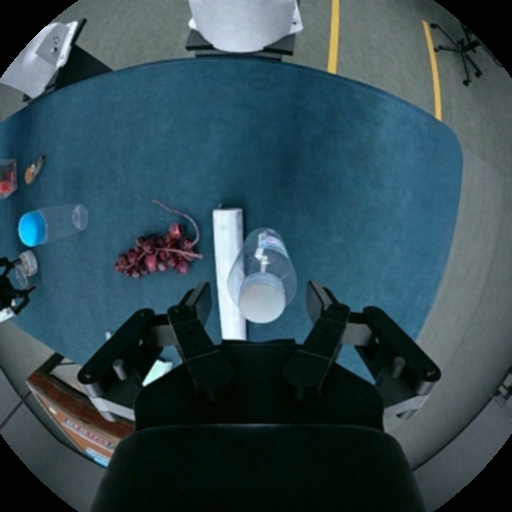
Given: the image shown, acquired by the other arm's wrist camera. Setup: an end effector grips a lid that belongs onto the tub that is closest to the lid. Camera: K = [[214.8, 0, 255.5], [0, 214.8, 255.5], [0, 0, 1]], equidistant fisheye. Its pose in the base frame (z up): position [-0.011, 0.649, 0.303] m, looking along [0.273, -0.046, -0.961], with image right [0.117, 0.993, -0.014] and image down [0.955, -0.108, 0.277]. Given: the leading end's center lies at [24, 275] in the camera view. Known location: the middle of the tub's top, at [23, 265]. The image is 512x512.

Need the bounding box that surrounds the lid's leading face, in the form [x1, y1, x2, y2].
[18, 263, 30, 286]
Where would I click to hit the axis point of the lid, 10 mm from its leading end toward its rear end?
[21, 277]
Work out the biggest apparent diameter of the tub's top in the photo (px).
22
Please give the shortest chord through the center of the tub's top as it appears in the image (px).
8
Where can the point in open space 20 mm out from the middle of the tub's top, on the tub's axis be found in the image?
[17, 268]
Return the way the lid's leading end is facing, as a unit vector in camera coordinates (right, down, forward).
[0.03, -0.38, 0.92]
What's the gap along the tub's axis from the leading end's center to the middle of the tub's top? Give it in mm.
Can't tell exactly from this far: probably 0 to 44 mm. A closer look would settle it.
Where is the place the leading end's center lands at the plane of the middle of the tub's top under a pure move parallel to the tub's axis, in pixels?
[26, 274]
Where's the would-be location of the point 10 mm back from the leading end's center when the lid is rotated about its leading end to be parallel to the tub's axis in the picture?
[21, 276]
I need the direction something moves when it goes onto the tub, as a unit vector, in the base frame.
[0.00, 0.00, -1.00]
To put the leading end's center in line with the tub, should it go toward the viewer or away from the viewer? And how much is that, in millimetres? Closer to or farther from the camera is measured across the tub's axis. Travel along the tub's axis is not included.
Hard to tell from this view: somewhere between 14.0 mm toward and 14.0 mm away. I'd look again from closer, or from another side.
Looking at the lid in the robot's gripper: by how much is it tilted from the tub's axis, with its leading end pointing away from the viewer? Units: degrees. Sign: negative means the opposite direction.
-2
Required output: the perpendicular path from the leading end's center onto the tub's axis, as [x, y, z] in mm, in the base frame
[-22.4, -3.4, 0.0]
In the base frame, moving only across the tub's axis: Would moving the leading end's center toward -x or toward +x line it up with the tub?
-x
